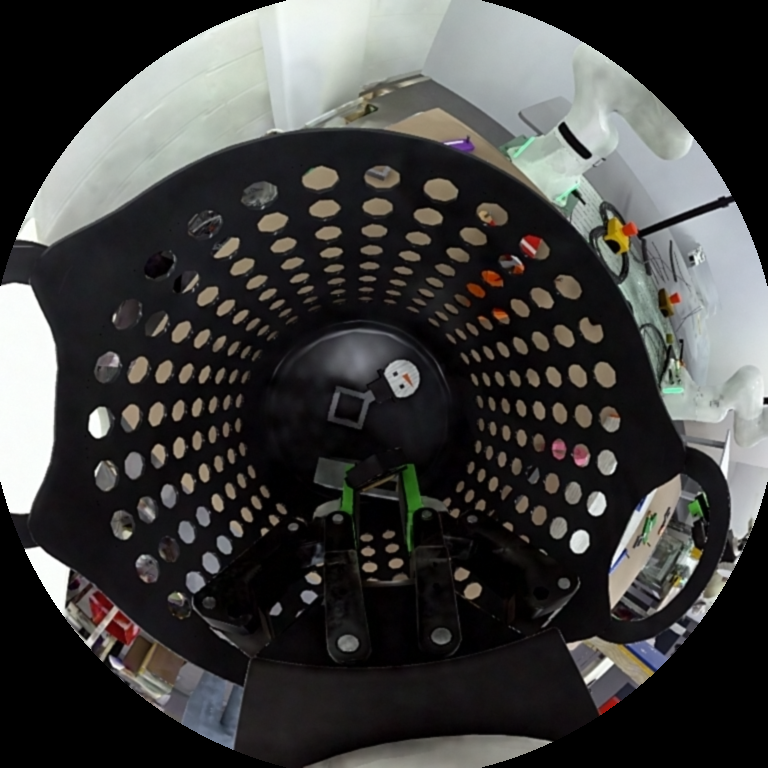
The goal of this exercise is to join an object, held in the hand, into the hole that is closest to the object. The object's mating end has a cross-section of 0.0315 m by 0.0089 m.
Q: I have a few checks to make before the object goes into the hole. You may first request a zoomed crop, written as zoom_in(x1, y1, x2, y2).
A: zoom_in(320, 430, 420, 530)
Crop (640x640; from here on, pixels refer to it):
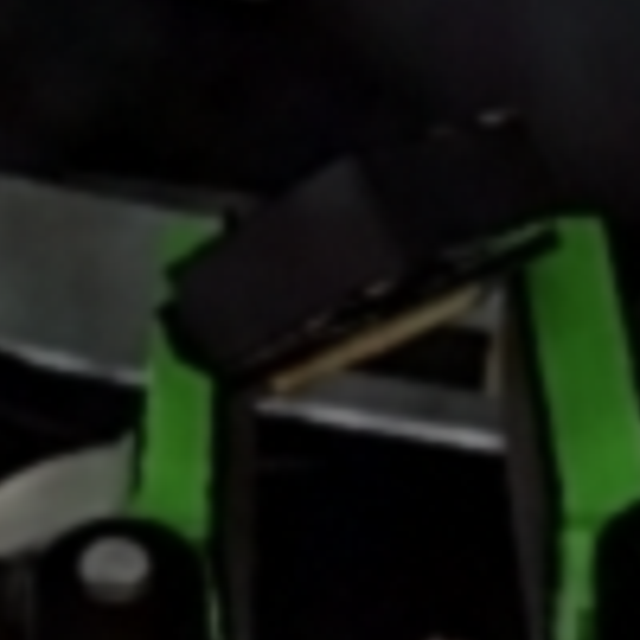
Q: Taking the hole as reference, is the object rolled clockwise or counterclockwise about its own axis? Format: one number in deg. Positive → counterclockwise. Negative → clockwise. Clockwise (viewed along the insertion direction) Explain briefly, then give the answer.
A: Across its leading end, its midline runs from [227, 373] to [474, 262]
Matched to the hole, that would run from [218, 293] to [486, 341]
So it's rolled about 35° counterclockwise
=> 35
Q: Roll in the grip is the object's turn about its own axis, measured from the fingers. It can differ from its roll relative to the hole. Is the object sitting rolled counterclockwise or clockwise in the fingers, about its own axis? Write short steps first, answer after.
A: Across its leading end, its midline runs from [227, 373] to [474, 262]
Square in the fingers, that would run from [215, 321] to [487, 313]
So it's rolled about 23° counterclockwise
=> counterclockwise
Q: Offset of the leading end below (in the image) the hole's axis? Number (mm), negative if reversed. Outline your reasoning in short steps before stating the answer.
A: Leading end at [351, 318], hole at [356, 325]
Gap along the axis ≈ 10.3 mm
Pushed straight in, it lands at [350, 327]
Its miss has a component of 2.3 px toward the bottom of the picture
Scale that way ≈ 9.67 px/mm
Offset = 2.3 / 9.67 = 0.2 mm
=> 0.2
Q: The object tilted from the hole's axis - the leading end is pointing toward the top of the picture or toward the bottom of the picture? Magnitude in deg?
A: 1 degree down
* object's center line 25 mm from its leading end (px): [358, 288]
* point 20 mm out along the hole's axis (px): [359, 306]
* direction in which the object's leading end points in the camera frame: [-0.05, 0.44, 0.90]
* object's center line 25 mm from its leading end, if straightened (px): [355, 292]
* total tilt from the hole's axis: 1 degree
